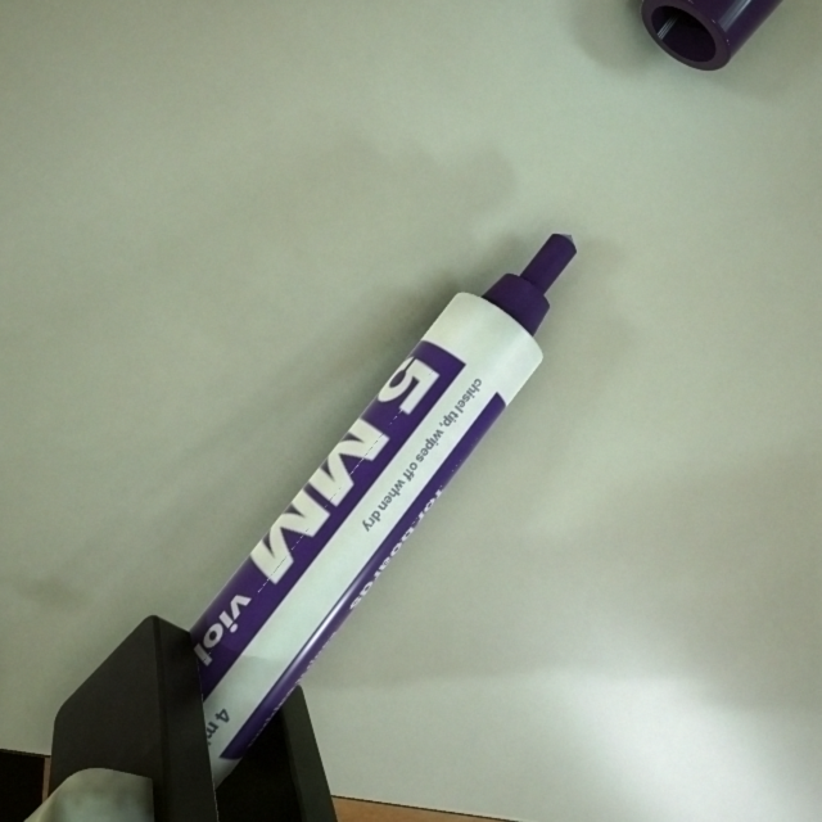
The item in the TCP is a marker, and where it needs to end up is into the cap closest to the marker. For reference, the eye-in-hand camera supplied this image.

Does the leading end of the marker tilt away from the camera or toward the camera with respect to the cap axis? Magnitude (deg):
13 deg away
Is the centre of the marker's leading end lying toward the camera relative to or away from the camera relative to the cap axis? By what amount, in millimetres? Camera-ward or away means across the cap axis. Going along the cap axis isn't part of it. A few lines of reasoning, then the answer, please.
Leading end at [571, 234], cap at [683, 34]
Gap along the axis ≈ 31.4 mm
Pushed straight in, it lands at [698, 69]
Its miss has a component of 18.5 px away from the camera
Scale that way ≈ 3.37 px/mm
Offset = 18.5 / 3.37 = 5.5 mm
=> 5.5 mm away
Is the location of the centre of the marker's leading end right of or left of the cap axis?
Right
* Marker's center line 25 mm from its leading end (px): [476, 356]
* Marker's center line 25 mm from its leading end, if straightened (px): [474, 359]
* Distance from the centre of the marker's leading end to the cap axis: 7.5 mm
